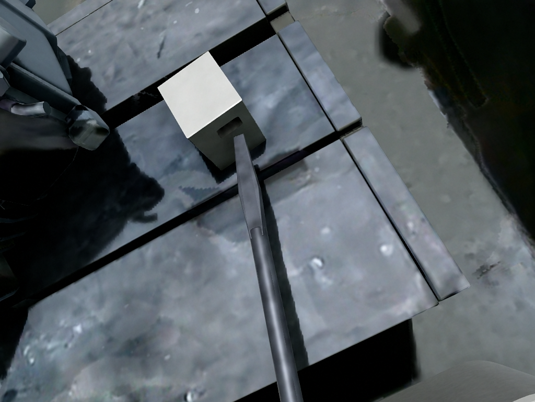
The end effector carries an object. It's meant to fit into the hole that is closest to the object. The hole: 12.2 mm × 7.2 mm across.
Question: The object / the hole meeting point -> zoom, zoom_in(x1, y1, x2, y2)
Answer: zoom_in(180, 100, 280, 200)
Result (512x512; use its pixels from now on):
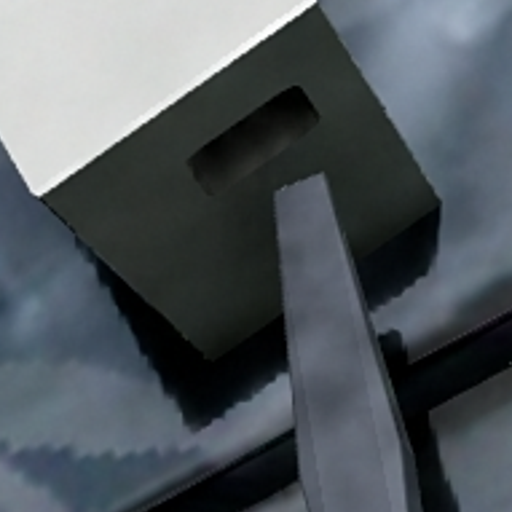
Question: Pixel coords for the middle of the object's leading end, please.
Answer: [299, 183]
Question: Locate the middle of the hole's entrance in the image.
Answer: [253, 141]
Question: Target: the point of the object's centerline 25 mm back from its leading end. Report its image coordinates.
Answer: [346, 416]
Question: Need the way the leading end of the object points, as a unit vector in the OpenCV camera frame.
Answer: [-0.19, -0.84, 0.50]
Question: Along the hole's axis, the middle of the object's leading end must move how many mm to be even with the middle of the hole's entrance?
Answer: 4.2 mm
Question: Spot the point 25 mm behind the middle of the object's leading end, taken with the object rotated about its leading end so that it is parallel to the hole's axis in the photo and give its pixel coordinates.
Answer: [441, 397]
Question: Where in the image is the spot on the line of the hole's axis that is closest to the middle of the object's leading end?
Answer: [275, 175]
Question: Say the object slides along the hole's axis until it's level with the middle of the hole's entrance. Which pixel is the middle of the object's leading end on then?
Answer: [277, 150]
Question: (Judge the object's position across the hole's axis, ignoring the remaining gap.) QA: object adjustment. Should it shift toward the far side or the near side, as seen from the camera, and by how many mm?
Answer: Near side, 3.1 mm
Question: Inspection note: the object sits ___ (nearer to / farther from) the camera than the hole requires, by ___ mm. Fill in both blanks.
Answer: Farther from, 3.1 mm
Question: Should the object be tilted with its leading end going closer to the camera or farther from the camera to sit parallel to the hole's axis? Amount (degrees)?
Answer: Closer, 9.2°
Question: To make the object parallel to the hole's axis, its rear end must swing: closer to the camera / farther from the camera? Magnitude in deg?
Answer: Farther, 9.2°
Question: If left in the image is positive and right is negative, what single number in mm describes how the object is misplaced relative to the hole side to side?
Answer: -1.4 mm
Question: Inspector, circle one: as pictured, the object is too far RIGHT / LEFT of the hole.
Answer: Right
